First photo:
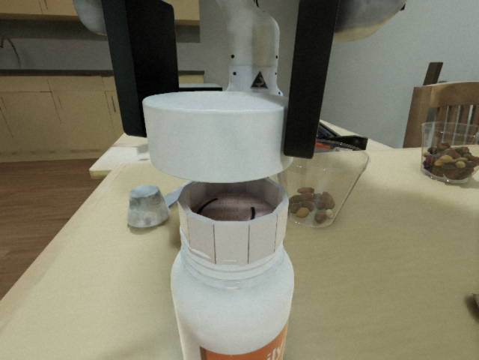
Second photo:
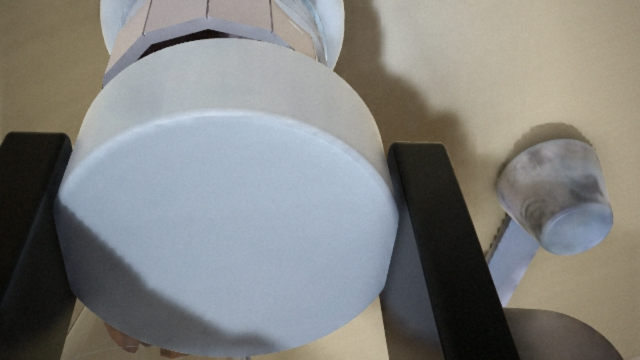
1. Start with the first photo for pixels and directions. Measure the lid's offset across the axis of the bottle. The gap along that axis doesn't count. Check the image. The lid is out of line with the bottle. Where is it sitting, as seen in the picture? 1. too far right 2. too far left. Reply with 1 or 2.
2
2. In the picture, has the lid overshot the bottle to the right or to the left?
It has overshot to the left.
